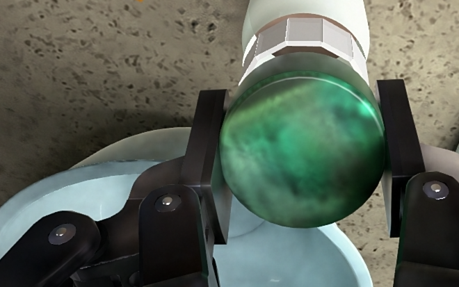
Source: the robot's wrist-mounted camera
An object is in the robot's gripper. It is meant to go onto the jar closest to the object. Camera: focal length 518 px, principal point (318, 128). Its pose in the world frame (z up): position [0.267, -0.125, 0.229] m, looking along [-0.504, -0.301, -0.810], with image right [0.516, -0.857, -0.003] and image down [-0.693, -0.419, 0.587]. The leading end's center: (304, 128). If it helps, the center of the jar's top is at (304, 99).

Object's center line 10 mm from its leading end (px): (303, 143)
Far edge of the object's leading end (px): (300, 196)
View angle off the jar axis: 33°
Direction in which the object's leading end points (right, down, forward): [-0.01, -0.38, 0.93]
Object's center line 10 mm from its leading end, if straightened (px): (303, 151)
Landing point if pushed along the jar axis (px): (304, 113)
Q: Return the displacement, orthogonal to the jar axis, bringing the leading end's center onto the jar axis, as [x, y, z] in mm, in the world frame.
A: [4.0, 2.5, 0.0]
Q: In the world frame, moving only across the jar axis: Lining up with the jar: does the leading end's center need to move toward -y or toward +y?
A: +y
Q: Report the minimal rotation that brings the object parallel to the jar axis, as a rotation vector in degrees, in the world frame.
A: [7, -12, 0]
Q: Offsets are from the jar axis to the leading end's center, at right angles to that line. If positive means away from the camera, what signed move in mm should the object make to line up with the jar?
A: -4.7 mm
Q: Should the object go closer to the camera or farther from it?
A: Closer
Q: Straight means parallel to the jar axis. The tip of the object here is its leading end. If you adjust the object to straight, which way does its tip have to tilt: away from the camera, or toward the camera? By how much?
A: Toward the camera, 14 degrees
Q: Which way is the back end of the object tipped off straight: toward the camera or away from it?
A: The back end is tipped toward the camera.
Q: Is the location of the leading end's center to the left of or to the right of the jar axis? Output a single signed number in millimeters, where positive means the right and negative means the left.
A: 0.3
